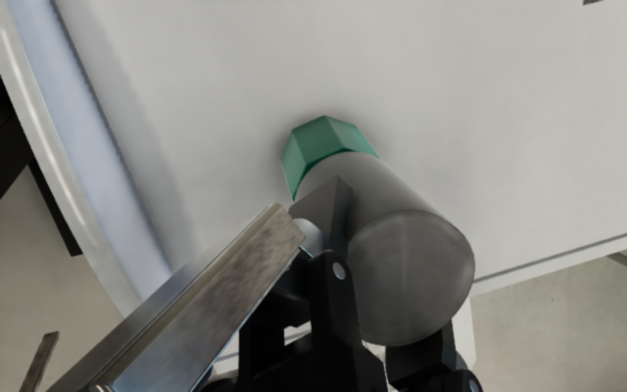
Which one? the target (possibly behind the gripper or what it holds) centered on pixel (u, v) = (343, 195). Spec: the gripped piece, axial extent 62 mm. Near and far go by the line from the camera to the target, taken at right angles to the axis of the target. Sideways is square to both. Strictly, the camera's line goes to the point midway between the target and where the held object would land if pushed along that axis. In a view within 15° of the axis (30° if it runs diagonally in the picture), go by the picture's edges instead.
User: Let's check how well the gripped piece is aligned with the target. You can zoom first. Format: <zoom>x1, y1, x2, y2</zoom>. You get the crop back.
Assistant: <zoom>220, 72, 540, 392</zoom>
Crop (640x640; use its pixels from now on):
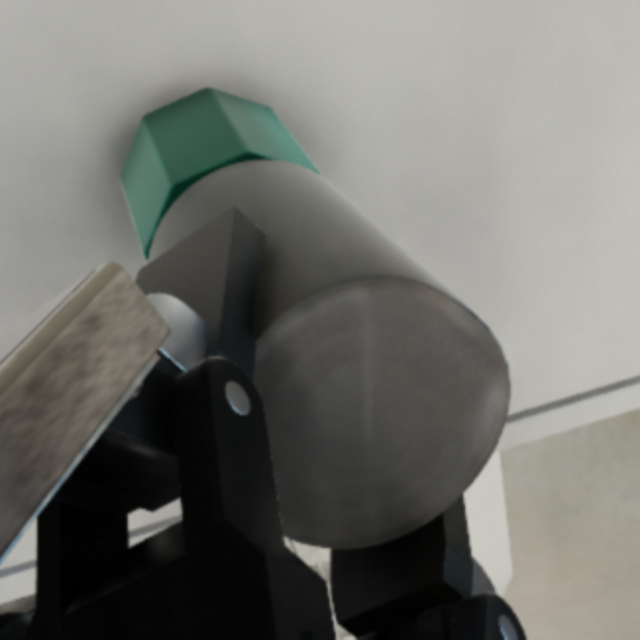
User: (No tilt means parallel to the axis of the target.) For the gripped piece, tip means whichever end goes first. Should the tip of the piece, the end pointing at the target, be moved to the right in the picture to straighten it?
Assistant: Yes
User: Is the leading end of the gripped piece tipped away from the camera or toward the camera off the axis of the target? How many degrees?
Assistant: away, 5 deg
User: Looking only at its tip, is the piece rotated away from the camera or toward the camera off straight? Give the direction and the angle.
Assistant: Away from the camera, 5°
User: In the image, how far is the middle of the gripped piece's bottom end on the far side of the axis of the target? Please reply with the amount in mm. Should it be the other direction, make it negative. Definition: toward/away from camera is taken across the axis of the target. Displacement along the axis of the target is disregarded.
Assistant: +2.6
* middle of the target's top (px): (246, 247)
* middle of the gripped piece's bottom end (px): (255, 264)
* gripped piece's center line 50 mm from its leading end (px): (337, 383)
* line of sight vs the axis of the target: 30 deg
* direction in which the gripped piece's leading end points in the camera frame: [-0.19, -0.35, 0.92]
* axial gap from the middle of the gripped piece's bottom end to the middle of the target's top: 2.8 mm
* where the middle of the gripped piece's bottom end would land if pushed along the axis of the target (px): (252, 257)
